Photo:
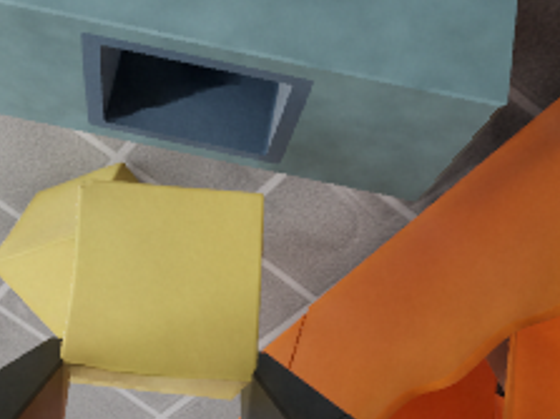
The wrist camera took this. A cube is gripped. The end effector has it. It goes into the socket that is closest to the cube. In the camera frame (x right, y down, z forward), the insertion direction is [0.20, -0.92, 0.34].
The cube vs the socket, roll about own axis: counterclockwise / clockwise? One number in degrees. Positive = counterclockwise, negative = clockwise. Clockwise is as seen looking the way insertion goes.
-2
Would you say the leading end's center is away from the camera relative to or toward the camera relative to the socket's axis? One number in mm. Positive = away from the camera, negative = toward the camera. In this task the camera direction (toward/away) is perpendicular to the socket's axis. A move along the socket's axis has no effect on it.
10
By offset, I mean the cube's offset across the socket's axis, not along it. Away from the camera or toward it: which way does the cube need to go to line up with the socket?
toward
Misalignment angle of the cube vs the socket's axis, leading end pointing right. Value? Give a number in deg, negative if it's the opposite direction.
-8
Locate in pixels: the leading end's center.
(166, 212)
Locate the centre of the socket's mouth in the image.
(189, 104)
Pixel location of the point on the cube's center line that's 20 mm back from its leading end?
(160, 310)
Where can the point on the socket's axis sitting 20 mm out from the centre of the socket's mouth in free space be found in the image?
(169, 197)
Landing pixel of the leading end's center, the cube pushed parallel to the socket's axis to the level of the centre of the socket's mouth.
(186, 123)
